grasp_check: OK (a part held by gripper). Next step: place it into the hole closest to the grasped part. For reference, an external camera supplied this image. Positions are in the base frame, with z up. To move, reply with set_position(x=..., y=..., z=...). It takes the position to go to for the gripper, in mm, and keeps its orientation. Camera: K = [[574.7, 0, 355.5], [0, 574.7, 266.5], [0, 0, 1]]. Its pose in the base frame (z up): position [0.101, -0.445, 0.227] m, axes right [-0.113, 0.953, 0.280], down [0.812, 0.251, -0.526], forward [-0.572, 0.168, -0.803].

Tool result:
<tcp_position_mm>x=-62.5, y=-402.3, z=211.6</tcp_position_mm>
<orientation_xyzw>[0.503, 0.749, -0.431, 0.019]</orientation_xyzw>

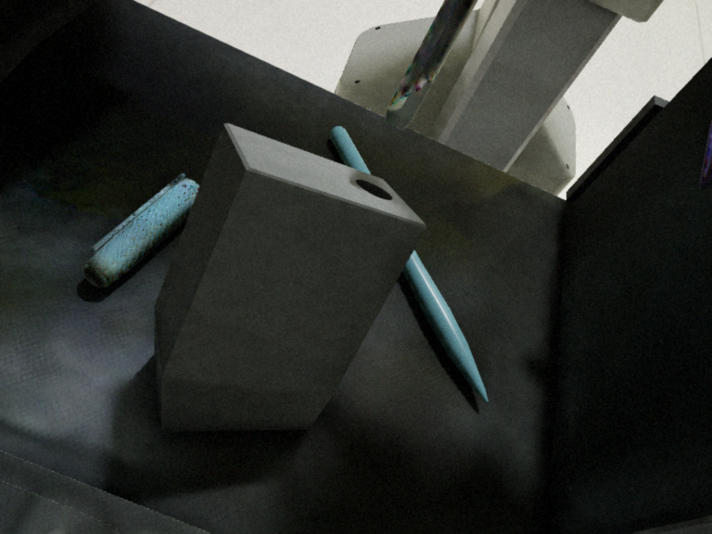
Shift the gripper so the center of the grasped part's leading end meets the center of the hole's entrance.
set_position(x=-56.8, y=-401.2, z=195.1)
